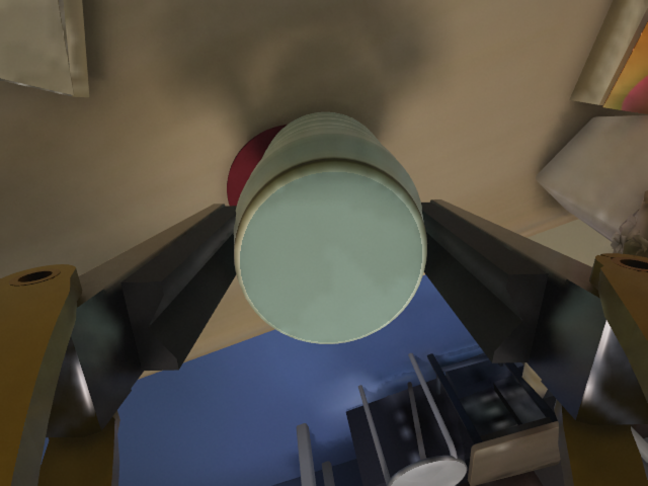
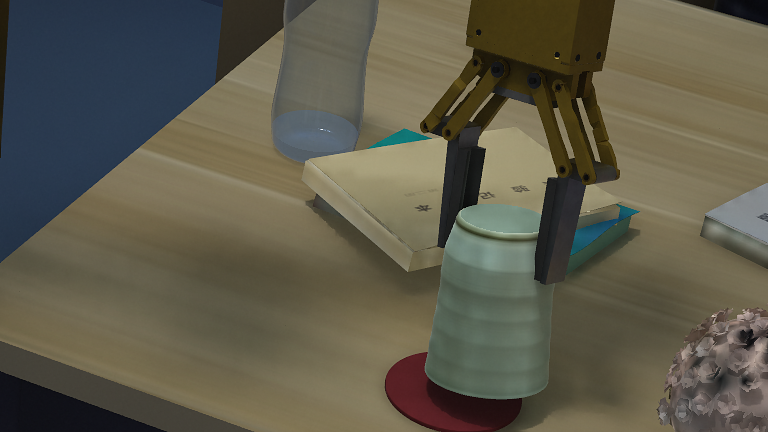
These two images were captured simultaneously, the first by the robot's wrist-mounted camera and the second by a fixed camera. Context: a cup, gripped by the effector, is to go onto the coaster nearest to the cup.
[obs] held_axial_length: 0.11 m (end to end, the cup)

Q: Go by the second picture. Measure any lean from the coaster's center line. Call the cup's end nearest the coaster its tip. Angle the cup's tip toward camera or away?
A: away

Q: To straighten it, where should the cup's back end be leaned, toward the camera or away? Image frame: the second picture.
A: It should be leaned toward the camera.

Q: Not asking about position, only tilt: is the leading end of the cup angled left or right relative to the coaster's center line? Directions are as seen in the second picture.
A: Right

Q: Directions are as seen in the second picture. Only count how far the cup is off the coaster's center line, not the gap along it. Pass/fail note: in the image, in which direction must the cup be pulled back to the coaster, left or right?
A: Left

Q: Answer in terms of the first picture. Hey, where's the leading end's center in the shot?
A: (324, 184)

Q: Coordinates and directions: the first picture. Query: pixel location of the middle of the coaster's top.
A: (298, 195)

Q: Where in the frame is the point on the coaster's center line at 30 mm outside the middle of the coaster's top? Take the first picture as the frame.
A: (303, 214)

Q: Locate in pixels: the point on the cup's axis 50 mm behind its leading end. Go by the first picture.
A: (327, 207)

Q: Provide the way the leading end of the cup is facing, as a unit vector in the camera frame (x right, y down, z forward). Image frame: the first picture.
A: [-0.03, -0.39, 0.92]

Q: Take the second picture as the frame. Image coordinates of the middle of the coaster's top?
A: (453, 390)

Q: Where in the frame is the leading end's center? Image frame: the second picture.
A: (486, 375)

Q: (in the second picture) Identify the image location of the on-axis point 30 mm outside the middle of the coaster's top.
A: (459, 352)

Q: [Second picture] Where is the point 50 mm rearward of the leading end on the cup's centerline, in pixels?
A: (495, 305)

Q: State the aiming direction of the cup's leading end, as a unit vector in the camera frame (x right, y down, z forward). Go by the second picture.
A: [-0.11, 0.94, 0.32]

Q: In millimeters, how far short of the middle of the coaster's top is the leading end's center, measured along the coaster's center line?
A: 14.2 mm

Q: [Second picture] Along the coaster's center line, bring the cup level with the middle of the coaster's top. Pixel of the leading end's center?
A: (483, 393)

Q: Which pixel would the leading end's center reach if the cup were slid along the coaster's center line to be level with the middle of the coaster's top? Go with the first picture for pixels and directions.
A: (320, 176)
